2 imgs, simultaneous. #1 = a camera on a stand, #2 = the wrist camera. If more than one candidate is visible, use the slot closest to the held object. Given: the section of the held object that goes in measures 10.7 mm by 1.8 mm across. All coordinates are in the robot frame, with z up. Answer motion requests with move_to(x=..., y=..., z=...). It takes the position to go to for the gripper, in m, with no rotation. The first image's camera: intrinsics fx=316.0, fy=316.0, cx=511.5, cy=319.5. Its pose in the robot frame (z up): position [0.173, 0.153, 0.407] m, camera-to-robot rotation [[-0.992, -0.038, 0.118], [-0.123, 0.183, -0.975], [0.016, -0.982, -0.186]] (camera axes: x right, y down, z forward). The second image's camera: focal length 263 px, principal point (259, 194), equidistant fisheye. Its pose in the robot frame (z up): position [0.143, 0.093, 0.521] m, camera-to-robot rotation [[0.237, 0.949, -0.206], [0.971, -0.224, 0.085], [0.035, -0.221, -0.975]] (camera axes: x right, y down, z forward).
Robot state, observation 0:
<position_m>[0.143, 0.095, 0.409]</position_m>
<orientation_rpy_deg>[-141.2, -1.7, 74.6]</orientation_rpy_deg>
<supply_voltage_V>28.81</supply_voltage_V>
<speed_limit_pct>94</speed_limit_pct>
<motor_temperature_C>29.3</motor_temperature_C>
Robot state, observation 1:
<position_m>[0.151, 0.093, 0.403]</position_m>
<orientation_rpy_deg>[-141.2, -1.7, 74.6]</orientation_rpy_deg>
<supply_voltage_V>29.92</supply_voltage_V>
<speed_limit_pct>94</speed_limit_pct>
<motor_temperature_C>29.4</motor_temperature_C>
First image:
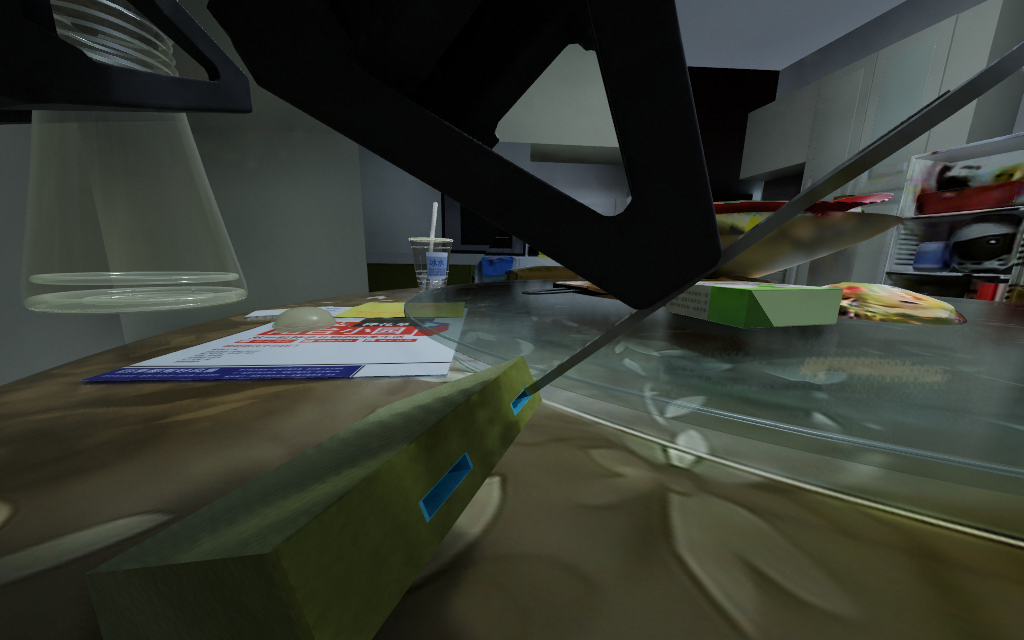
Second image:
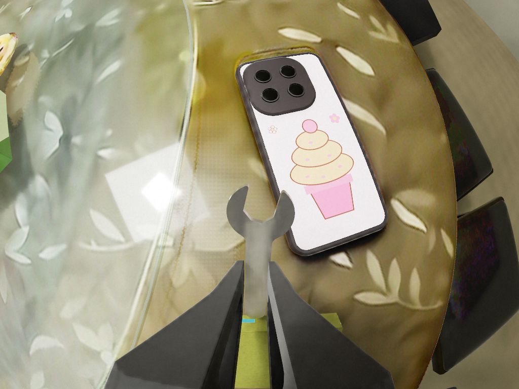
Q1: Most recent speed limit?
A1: 94%
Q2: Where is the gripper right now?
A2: [0.151, 0.093, 0.403]
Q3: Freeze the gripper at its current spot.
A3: move_to(x=0.151, y=0.093, z=0.403)
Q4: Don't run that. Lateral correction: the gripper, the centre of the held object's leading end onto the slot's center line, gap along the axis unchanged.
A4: move_to(x=0.148, y=0.087, z=0.400)
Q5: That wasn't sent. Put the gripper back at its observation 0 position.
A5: move_to(x=0.143, y=0.095, z=0.409)
